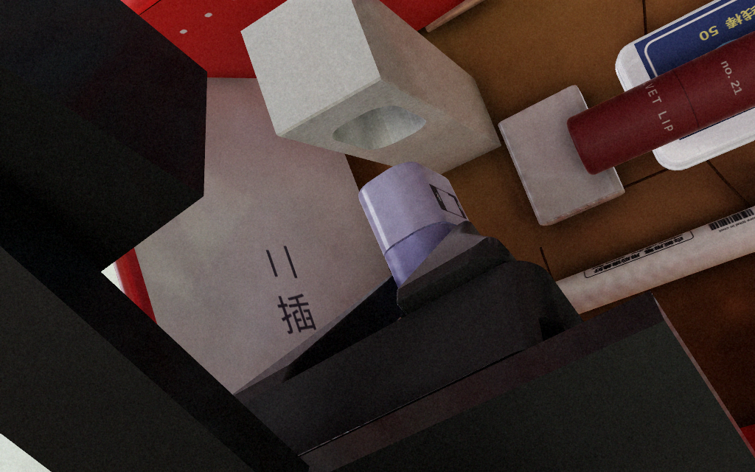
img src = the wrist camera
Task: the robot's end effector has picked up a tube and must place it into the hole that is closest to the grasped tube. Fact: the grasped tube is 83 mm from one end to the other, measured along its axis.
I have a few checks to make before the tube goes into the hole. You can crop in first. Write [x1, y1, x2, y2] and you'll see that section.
[250, 70, 470, 290]
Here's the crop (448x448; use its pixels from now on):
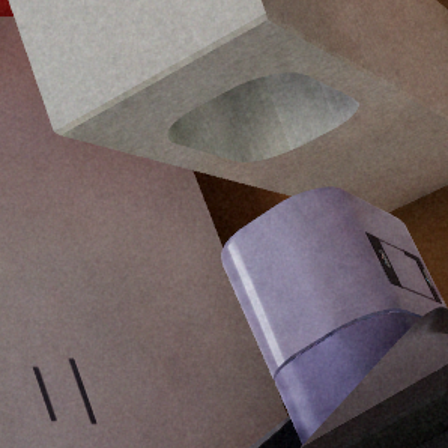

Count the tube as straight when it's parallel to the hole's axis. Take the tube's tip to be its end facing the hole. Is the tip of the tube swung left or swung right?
It's swung left.

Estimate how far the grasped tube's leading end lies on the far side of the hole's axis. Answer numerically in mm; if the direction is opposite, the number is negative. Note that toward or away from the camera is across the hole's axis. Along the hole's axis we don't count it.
0.1

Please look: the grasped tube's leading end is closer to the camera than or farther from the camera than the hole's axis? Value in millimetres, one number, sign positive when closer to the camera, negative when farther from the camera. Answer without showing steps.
-0.1

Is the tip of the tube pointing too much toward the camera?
No

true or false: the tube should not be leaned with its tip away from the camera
true

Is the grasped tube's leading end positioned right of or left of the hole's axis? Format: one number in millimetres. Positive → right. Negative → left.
0.4

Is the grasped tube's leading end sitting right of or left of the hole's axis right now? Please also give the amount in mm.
0.4 mm right

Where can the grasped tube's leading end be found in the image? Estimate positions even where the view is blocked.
(315,238)

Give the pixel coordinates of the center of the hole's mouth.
(267,120)

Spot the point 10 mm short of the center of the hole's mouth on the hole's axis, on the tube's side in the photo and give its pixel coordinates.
(290,180)

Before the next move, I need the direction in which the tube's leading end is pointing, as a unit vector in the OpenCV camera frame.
[-0.38, -0.86, 0.33]

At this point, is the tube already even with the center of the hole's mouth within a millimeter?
no

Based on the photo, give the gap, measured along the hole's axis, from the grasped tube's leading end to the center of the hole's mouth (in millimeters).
19.7

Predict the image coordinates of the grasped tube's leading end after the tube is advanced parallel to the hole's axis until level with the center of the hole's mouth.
(270,120)
